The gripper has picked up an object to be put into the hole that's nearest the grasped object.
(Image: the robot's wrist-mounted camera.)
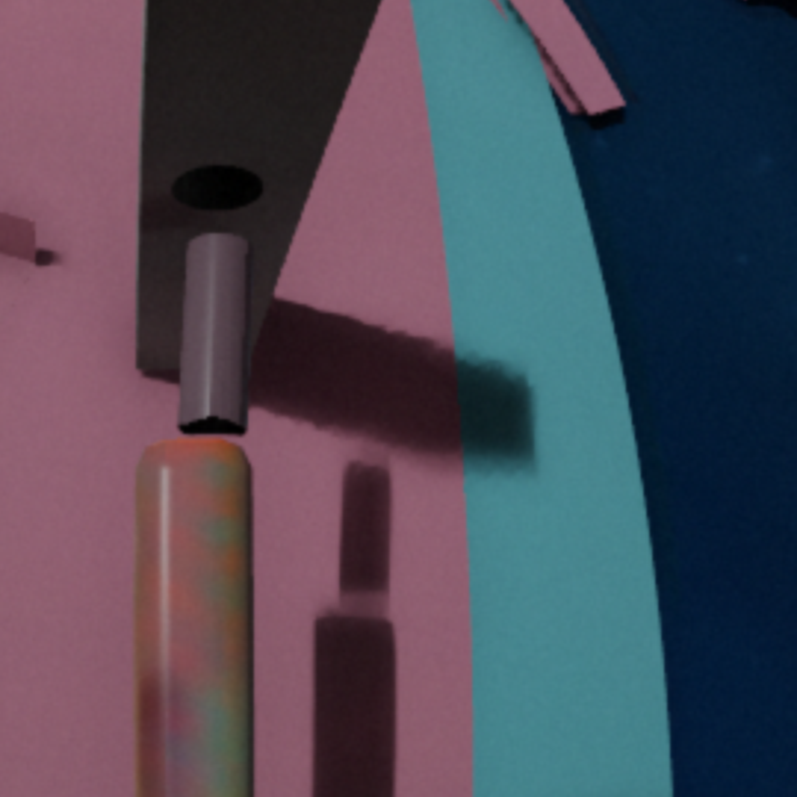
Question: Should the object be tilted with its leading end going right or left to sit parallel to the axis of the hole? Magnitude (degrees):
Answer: 2° left
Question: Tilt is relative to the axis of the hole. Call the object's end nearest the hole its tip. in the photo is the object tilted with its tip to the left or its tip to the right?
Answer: right
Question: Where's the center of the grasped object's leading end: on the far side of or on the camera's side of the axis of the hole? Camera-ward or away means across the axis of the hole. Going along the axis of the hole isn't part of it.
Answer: Far side
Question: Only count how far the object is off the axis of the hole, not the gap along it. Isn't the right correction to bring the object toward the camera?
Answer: Yes
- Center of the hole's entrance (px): [217, 188]
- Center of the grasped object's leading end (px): [220, 247]
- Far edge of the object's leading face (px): [220, 261]
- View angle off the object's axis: 63°
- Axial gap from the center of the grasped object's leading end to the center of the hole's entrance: 0.0079 m
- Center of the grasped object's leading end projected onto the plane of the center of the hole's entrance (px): [219, 198]
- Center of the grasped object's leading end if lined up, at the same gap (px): [219, 237]
